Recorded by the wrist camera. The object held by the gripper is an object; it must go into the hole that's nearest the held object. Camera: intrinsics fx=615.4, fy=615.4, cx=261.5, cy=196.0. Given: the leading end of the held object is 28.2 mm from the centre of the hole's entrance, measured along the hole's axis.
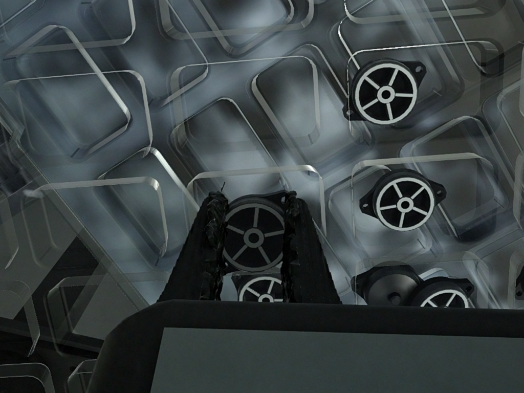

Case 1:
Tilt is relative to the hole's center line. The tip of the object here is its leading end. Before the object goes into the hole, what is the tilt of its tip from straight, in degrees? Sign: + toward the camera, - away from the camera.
-7.9°
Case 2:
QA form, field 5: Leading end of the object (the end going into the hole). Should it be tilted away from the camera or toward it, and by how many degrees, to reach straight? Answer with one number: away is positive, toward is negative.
-7.9°
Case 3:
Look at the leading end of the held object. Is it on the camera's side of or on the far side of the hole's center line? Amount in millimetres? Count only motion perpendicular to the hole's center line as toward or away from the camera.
camera's side, 8 mm
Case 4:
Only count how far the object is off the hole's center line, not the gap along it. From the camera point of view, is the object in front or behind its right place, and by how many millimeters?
In front, 8 mm
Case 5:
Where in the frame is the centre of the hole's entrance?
(256, 215)
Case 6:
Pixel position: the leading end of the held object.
(254, 230)
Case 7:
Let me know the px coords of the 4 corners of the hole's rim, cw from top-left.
(181, 179), (323, 169), (328, 251), (193, 260)
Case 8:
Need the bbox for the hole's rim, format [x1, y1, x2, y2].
[181, 169, 328, 260]
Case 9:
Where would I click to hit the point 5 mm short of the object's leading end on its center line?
(253, 236)
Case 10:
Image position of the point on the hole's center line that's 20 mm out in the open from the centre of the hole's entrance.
(253, 243)
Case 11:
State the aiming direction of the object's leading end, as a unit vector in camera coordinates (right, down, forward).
[0.02, -0.22, 0.98]
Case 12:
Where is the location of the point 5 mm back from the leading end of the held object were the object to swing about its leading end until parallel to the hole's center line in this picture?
(253, 238)
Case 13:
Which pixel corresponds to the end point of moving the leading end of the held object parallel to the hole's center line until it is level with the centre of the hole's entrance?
(258, 192)
